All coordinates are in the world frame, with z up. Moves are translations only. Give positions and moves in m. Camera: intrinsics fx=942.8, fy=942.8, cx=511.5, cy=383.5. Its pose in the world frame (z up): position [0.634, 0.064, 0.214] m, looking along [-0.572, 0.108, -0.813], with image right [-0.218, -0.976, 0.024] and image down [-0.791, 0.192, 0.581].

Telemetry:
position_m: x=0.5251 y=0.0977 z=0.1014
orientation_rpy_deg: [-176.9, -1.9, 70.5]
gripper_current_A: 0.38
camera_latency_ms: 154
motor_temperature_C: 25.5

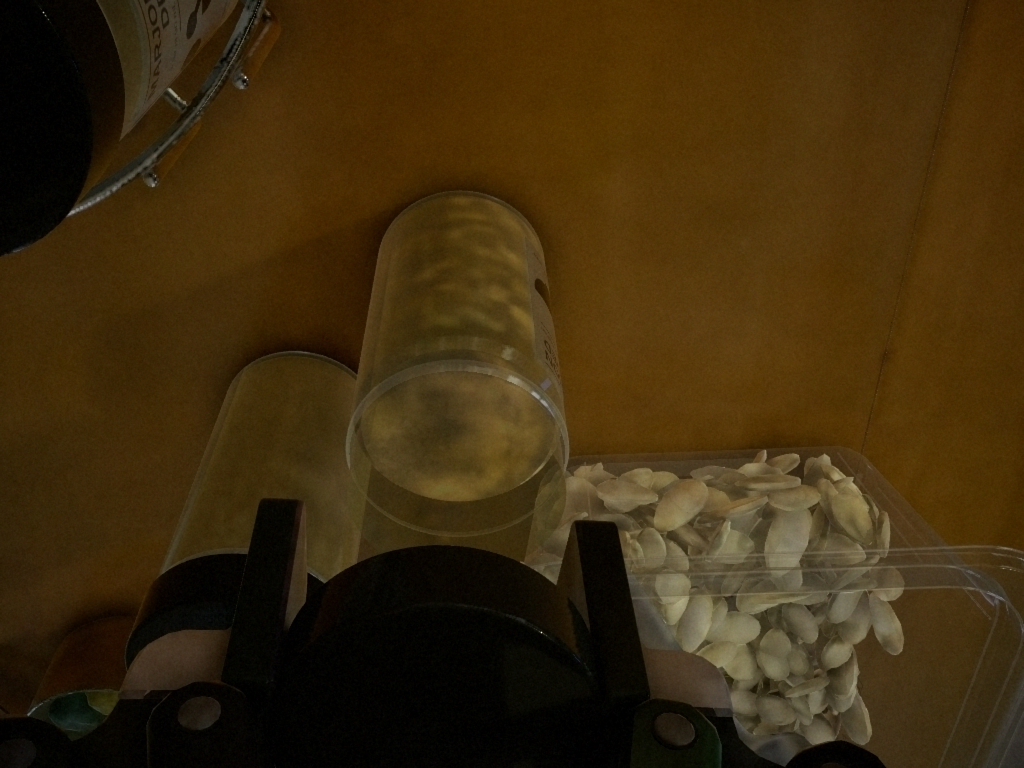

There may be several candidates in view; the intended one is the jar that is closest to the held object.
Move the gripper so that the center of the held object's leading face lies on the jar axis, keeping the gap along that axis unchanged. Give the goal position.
x=0.5219 y=0.0969 z=0.1014
